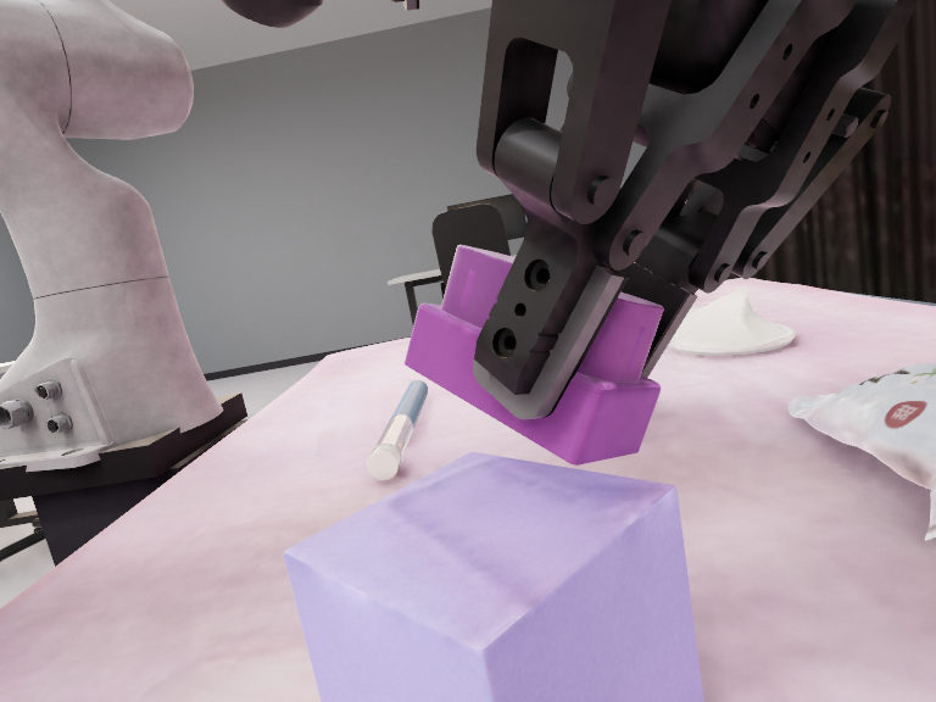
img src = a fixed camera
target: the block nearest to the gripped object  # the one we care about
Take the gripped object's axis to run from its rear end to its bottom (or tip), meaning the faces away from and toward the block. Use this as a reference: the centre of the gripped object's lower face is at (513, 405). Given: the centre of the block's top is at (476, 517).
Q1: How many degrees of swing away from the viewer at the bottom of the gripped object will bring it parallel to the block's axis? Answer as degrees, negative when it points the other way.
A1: -4

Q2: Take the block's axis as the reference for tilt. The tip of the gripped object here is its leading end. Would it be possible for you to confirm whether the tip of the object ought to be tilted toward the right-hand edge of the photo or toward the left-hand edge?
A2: It ought to be tilted toward the right-hand edge.

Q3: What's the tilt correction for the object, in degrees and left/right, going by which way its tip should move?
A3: 26° right

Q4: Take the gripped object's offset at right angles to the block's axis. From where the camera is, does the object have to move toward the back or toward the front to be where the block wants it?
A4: front

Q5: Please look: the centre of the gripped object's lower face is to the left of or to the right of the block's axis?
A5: right

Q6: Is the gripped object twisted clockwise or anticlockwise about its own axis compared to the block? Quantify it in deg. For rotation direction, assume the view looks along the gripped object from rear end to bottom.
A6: 1° clockwise
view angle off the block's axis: 64°
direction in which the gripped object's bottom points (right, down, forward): [-0.26, 0.94, 0.22]
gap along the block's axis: 19.9 mm
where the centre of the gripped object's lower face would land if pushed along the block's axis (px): (525, 474)
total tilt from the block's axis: 26°
